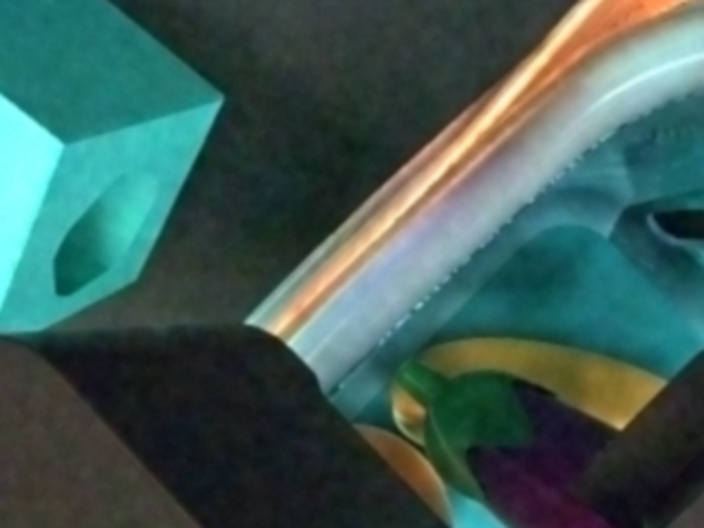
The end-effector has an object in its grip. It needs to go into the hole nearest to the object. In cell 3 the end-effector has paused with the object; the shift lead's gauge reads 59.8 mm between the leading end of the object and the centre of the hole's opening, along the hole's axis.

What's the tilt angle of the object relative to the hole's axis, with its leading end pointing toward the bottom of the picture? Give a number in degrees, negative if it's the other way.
3

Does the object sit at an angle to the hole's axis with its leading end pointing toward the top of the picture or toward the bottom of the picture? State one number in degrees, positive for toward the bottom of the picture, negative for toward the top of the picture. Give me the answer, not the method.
3

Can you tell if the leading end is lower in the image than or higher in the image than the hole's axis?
Higher

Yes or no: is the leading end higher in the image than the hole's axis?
Yes

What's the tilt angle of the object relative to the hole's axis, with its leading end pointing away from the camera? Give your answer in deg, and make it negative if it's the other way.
1
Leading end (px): (402, 369)
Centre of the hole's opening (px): (105, 233)
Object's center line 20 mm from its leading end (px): (483, 427)
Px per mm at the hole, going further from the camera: 1.9
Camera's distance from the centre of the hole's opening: 20.3 cm
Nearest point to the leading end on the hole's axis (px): (356, 428)
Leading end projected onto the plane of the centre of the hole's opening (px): (154, 172)
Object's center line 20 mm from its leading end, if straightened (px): (480, 431)
